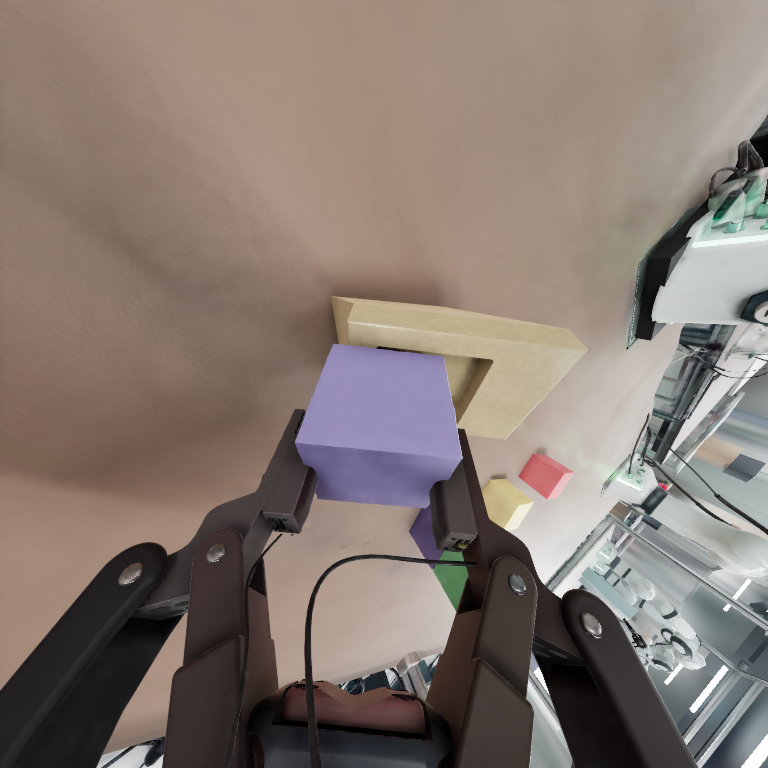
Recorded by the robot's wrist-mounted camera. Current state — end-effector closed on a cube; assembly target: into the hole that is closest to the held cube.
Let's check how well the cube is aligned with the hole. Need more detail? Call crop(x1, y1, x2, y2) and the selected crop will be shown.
crop(160, 200, 570, 610)
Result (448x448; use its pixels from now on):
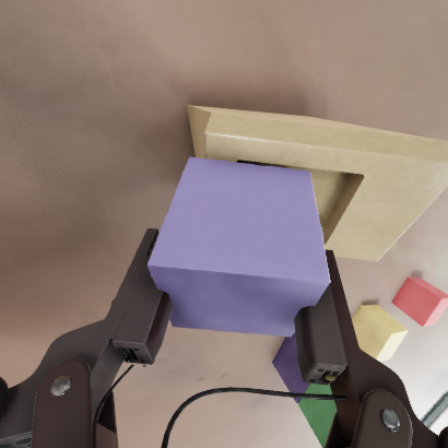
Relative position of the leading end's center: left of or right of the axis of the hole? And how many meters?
left, 0.0244 m
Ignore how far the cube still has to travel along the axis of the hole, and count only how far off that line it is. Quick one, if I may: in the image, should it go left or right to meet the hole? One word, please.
right
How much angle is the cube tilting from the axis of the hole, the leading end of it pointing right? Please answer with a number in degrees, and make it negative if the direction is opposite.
-0.1
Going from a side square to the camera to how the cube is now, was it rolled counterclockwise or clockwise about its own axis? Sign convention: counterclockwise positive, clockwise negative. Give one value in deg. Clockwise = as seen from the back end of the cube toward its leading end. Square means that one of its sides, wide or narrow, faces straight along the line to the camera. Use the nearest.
-1.2
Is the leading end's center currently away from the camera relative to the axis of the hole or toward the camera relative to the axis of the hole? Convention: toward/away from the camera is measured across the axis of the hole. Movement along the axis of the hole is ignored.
toward
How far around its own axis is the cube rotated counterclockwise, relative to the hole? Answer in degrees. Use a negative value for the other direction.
+0.1
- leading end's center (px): [245, 203]
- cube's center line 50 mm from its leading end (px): [236, 287]
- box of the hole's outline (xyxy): [230, 159, 366, 245]
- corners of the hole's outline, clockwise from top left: [236, 159], [366, 174], [325, 245], [230, 234]
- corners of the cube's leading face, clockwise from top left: [188, 155], [311, 169], [286, 238], [195, 228]
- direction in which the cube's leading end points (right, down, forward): [0.07, -0.71, 0.70]
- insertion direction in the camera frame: [0.07, -0.71, 0.70]
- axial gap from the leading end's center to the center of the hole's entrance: 0.0016 m
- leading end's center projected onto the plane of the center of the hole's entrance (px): [245, 201]
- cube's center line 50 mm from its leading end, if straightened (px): [236, 287]
